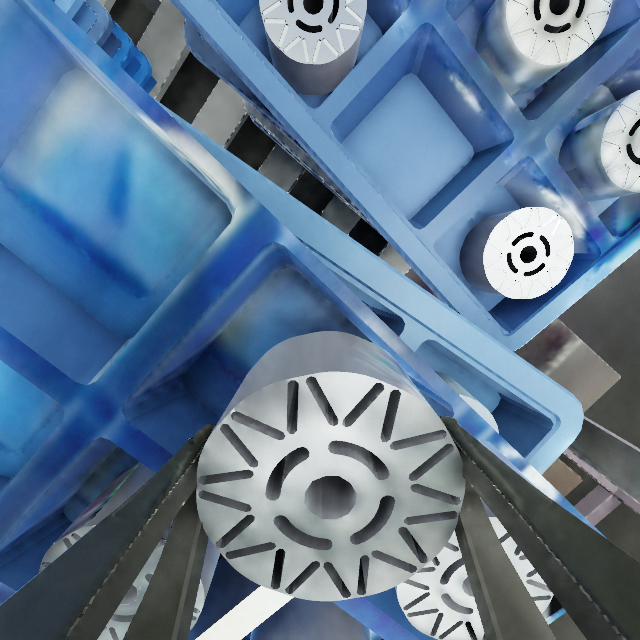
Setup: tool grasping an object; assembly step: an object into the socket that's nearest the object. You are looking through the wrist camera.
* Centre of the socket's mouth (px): (289, 412)
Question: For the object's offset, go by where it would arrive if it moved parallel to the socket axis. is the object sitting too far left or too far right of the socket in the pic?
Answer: too far right
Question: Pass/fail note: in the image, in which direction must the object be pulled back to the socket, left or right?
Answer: Left
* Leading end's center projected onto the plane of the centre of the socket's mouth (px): (326, 413)
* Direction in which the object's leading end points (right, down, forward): [-0.01, -0.21, 0.98]
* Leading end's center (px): (326, 418)
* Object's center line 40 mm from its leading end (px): (330, 496)
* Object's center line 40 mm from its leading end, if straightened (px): (331, 495)
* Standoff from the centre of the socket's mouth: 4 mm
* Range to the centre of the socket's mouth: 13.0 cm
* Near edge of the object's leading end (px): (332, 331)
